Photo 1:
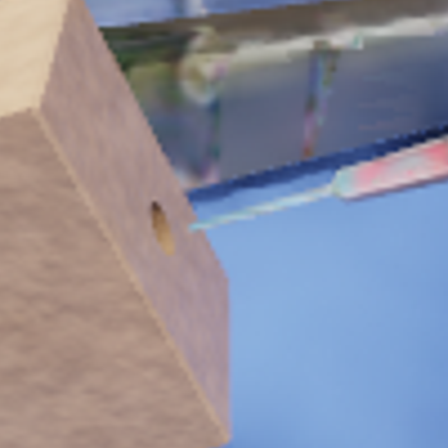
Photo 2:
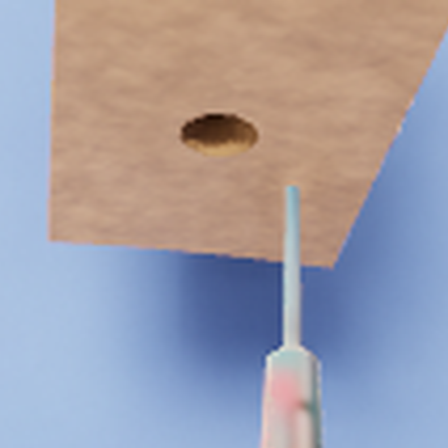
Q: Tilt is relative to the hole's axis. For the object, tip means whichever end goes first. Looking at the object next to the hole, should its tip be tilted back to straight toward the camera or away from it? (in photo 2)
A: Its tip should be tilted back away from the camera.

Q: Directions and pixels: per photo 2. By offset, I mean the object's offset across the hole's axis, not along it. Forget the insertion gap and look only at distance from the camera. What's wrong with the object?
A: Too far from the camera.

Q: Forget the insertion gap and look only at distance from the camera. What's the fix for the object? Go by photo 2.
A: Move it toward the camera.

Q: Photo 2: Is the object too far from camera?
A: Yes

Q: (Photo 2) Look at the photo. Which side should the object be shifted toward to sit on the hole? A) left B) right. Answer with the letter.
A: A

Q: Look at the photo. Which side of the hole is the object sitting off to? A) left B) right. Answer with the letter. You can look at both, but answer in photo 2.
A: B

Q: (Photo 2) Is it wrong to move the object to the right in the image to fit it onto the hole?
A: Yes
